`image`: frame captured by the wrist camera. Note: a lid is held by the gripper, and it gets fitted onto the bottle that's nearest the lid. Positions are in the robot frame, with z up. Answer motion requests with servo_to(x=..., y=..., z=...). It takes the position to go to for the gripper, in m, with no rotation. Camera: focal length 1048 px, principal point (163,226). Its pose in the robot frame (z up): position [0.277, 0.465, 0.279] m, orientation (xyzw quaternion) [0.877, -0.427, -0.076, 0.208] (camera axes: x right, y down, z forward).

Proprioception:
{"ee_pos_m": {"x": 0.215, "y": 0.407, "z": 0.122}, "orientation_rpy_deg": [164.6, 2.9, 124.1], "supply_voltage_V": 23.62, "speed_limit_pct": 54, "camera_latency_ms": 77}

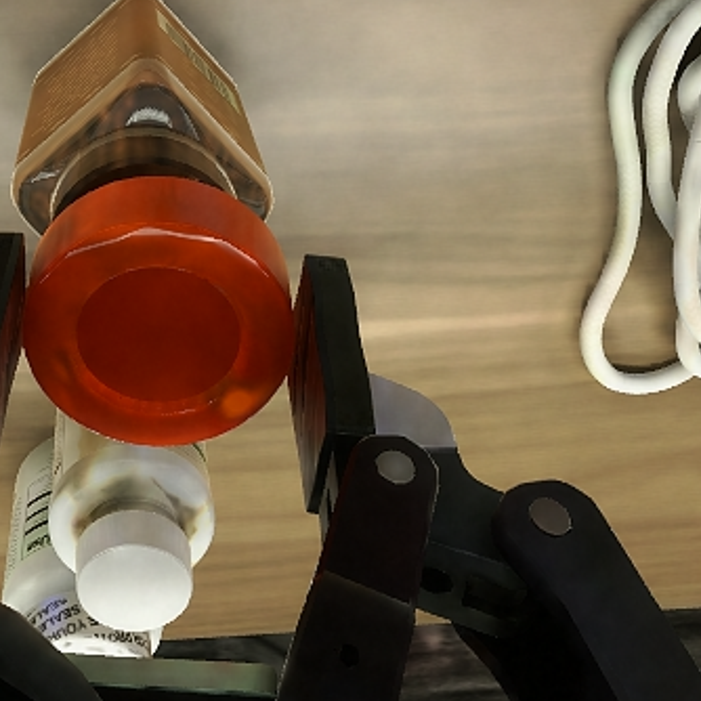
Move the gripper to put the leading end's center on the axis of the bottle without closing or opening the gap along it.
servo_to(x=0.213, y=0.407, z=0.122)

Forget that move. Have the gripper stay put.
servo_to(x=0.215, y=0.407, z=0.122)
